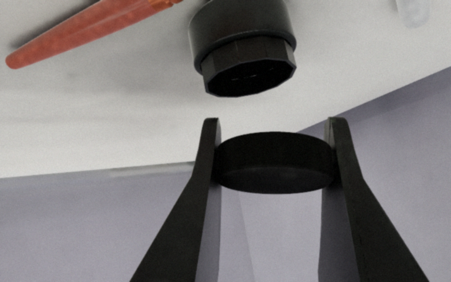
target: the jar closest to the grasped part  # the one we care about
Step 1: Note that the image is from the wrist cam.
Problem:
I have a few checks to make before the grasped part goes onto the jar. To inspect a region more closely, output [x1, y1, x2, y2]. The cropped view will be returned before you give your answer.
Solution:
[150, 20, 340, 210]
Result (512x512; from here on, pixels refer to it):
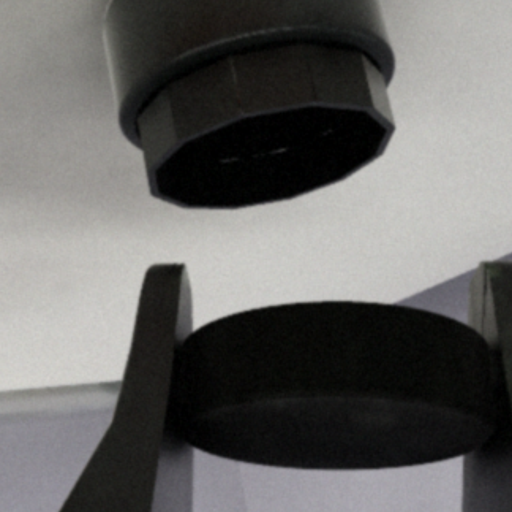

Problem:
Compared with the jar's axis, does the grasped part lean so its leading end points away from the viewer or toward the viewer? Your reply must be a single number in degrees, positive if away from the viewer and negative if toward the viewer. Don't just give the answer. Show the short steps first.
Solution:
If it were straight, the grasped part would be seen about 82° from end-on
It's seen about 71° from end-on
Its tail end leans 82 - 71 = 11° toward the viewer, so its leading end points away from the viewer
Answer: 11

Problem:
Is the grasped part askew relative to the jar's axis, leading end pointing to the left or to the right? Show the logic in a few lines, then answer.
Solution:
Leading end at (330, 356)
10 mm back along its center line: (331, 419)
If it were straight, that would be at (344, 420)
The difference has a component of 12.6 px to the left
At about 6.58 px/mm, that's 12.6 / 6.58 = 1.9 mm
Its tail end leans asin(1.9 / 10) = 11° that way, so its leading end points to the right
Answer: right
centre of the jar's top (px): (269, 162)
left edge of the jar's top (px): (148, 191)
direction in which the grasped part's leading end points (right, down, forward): [0.04, -0.93, 0.35]
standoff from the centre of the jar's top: 33.5 mm
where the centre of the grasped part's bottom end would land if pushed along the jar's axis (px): (287, 158)
